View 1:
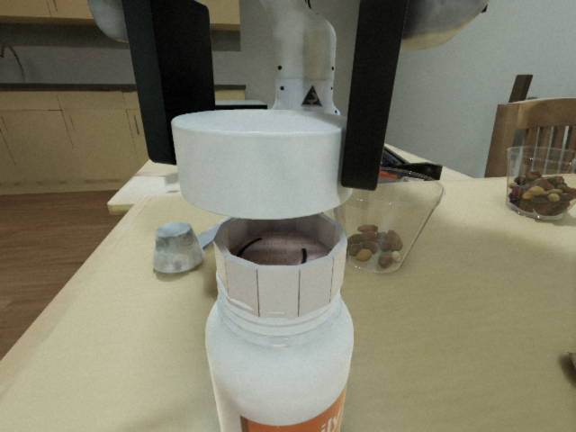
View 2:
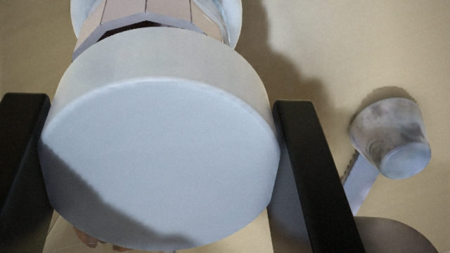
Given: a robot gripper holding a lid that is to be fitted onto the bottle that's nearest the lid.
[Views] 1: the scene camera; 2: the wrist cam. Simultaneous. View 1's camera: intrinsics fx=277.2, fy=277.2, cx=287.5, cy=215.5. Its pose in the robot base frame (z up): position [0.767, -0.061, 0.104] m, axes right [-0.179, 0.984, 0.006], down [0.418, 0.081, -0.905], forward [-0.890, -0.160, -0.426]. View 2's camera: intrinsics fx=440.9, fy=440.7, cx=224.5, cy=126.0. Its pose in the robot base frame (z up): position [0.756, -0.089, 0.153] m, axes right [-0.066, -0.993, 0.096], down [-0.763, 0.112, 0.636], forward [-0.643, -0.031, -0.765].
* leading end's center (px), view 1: [268, 183]
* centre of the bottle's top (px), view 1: [281, 231]
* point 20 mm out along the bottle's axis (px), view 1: [280, 164]
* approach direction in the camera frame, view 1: [-0.01, 0.90, 0.43]
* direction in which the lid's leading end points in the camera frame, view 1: [-0.02, 0.90, 0.43]
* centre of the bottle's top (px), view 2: [152, 87]
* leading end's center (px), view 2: [165, 122]
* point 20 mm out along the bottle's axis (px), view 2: [149, 143]
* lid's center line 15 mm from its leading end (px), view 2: [162, 173]
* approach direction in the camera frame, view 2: [-0.10, -0.64, 0.77]
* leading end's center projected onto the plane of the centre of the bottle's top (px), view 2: [165, 82]
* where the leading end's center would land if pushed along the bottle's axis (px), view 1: [269, 232]

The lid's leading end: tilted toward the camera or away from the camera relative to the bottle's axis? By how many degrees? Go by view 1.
away, 1°

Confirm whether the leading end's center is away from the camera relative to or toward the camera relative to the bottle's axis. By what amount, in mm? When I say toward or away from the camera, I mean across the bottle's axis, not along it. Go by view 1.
toward, 0.2 mm

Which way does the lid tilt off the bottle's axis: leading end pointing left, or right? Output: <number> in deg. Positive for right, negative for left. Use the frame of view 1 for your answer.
-1

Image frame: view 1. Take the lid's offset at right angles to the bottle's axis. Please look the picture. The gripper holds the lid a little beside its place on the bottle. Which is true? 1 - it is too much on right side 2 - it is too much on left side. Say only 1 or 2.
2

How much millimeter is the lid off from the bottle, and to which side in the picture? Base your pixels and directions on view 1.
3.4 mm to the left

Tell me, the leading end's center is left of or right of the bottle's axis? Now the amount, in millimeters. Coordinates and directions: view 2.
right, 3.0 mm
